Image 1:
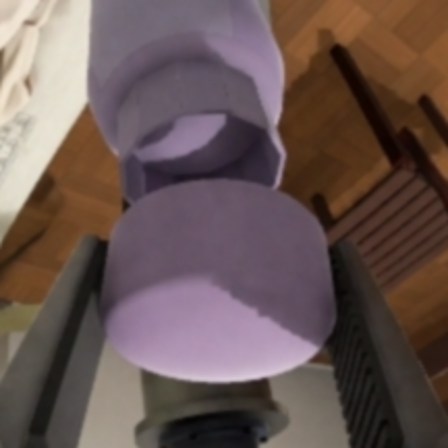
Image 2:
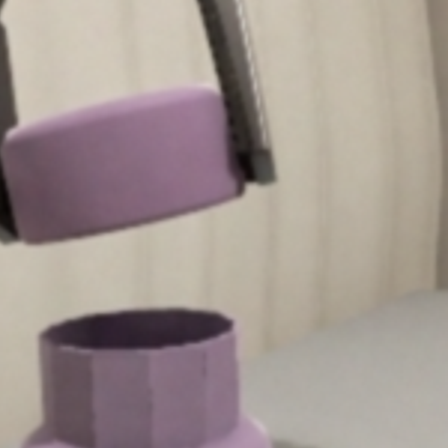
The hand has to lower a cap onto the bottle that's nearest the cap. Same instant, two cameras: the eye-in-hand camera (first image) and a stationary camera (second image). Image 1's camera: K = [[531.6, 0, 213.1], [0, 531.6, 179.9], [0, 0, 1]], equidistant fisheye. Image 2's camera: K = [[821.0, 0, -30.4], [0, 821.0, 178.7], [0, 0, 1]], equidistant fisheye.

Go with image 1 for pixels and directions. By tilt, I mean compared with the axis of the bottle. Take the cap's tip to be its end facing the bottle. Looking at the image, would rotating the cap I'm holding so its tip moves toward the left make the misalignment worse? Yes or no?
No
